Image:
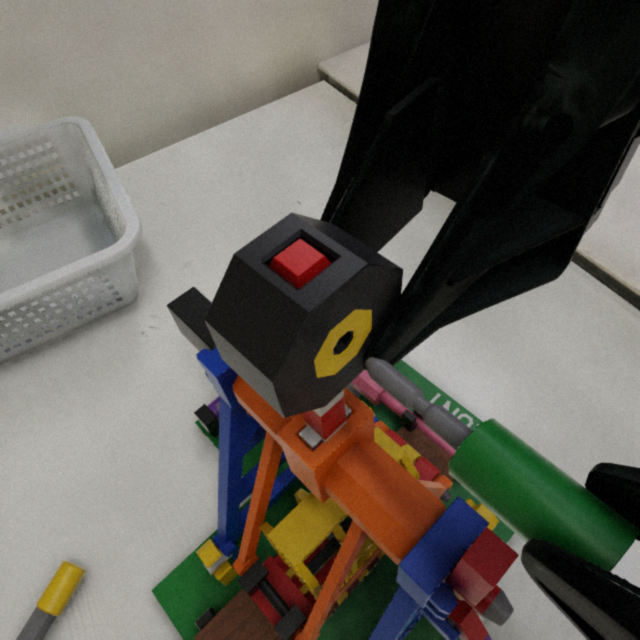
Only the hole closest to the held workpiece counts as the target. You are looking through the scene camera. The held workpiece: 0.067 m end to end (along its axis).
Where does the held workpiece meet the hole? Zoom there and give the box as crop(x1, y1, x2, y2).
crop(280, 270, 470, 460)
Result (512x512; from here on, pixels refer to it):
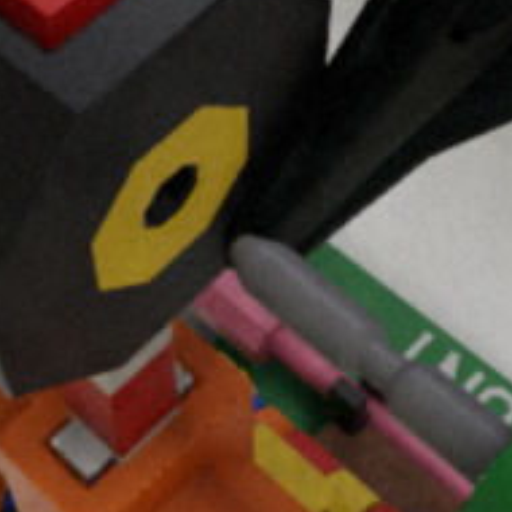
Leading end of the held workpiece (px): (237, 245)
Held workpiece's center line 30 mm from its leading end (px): (481, 446)
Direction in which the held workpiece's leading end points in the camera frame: [-0.64, -0.53, 0.56]
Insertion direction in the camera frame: [-0.70, -0.54, 0.46]
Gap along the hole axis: 9 mm
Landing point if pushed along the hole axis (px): (172, 195)

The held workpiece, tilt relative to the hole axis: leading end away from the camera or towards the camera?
Away
